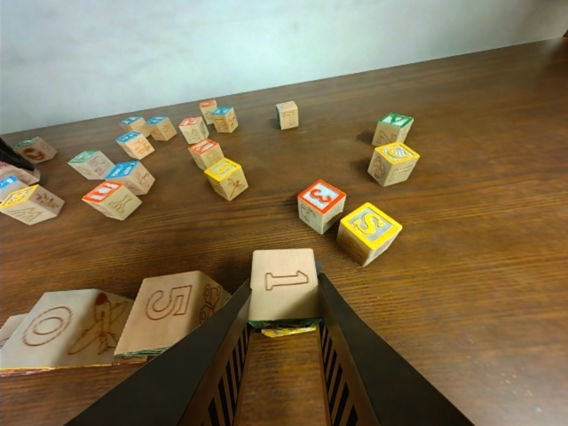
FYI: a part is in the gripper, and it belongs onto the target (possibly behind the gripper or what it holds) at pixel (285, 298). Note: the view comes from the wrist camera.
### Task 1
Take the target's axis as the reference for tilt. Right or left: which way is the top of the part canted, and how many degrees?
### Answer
Right, 5.7 degrees
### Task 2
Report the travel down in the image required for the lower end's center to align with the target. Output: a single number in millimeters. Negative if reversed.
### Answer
-0.2
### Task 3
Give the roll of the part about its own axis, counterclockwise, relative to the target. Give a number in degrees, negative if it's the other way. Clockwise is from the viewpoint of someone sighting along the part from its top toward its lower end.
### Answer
-5.7
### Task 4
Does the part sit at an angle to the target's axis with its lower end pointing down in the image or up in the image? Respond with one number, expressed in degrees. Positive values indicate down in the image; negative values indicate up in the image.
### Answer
0.1
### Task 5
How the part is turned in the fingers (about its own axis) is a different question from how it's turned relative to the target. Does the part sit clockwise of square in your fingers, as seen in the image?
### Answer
No
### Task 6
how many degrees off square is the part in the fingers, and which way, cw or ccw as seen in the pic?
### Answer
1.8° ccw
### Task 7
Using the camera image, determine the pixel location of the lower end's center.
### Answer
(284, 297)
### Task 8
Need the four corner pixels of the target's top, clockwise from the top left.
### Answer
(259, 277), (305, 269), (317, 324), (261, 333)
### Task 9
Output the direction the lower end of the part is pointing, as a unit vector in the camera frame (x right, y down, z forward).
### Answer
[0.01, 0.63, 0.78]
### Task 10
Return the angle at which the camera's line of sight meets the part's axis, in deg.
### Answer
13.2
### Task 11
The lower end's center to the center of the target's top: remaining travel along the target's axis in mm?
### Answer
Can't tell exactly when looking along the axis: roughly 0 to 9 mm. A side view would settle it.
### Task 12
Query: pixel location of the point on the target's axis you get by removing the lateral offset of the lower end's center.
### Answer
(285, 296)
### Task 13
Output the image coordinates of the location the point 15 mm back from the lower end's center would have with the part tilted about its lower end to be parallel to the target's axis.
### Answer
(281, 289)
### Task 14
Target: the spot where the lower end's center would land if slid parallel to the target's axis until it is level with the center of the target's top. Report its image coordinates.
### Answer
(285, 298)
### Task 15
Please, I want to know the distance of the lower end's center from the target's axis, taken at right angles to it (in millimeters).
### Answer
0.2
